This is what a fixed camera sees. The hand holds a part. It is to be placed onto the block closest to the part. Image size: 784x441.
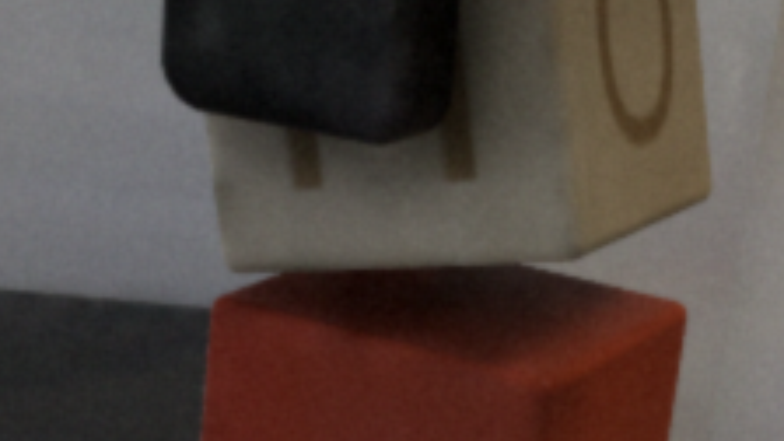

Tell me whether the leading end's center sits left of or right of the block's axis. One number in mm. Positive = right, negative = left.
0.9

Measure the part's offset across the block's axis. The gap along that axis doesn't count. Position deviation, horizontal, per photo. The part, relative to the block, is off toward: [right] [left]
Right

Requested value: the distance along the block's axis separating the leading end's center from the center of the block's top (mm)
4.8

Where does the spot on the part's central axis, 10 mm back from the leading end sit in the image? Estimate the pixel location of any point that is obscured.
(464, 113)

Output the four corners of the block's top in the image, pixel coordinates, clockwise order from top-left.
(203, 293), (384, 227), (695, 301), (550, 383)

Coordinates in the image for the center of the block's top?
(459, 297)

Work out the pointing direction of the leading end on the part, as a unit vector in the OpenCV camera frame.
[0.10, 0.97, 0.22]

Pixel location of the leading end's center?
(477, 237)

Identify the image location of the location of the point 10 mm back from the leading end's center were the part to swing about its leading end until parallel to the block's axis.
(492, 115)

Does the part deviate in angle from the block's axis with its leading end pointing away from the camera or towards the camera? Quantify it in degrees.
6.5° towards

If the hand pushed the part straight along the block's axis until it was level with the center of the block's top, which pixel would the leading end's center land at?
(471, 293)

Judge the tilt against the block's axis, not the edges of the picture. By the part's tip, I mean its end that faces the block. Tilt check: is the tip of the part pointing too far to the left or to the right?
right

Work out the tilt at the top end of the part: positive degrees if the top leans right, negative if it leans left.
-12.8°

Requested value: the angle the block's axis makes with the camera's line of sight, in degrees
74.1

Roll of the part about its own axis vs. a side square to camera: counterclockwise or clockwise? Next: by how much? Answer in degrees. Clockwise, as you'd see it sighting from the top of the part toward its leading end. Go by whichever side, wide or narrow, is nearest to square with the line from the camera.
25.7° clockwise
